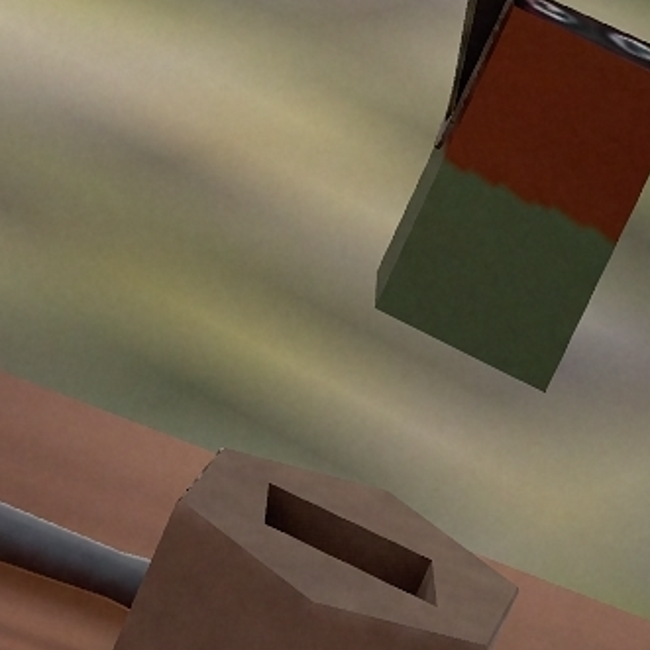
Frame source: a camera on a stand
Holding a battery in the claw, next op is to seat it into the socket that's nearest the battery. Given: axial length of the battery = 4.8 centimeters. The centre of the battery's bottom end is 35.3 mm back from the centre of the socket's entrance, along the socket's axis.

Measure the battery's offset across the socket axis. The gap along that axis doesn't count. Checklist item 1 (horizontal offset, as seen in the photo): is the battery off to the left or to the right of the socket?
Right
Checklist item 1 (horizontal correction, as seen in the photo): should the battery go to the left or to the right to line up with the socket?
Left
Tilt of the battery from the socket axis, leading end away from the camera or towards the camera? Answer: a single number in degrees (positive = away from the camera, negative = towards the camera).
+1
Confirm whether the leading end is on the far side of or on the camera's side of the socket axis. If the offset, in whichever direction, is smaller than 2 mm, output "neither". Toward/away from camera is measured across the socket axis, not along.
neither
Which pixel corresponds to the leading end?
(459, 331)
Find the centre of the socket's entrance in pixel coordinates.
(351, 544)
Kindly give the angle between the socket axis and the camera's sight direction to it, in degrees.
70°
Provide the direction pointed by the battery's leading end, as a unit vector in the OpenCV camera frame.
[-0.38, 0.87, 0.32]
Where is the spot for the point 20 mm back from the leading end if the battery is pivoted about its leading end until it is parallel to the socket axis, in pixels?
(515, 206)
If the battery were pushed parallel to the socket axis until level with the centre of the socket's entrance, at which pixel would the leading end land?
(363, 546)
